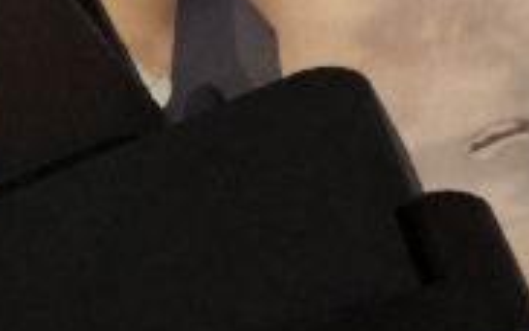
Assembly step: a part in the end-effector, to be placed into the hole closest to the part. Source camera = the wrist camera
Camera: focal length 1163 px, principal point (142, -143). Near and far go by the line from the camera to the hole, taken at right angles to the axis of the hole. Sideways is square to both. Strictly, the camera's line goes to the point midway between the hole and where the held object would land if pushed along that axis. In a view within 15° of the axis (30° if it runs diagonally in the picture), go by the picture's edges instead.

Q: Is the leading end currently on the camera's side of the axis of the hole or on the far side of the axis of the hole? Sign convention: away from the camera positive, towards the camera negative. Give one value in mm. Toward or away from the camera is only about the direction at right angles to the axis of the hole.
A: 4
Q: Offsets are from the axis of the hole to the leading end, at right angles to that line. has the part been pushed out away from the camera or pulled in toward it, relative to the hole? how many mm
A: pushed out away from the camera, 4 mm
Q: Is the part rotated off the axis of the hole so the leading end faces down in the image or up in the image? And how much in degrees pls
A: Unclear from this view: somewhere between 19 degrees up and 10 degrees down. I'd look again from closer, or from another side.
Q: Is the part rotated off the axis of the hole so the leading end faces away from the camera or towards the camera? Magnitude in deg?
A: Hard to tell from this view: somewhere between 9 degrees towards and 20 degrees away. I'd look again from closer, or from another side.
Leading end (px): (153, 93)
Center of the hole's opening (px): (204, 107)
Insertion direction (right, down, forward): [0.44, 0.51, 0.74]
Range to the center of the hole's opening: 23.9 cm
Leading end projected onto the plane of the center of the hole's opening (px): (175, 111)
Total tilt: 5 degrees
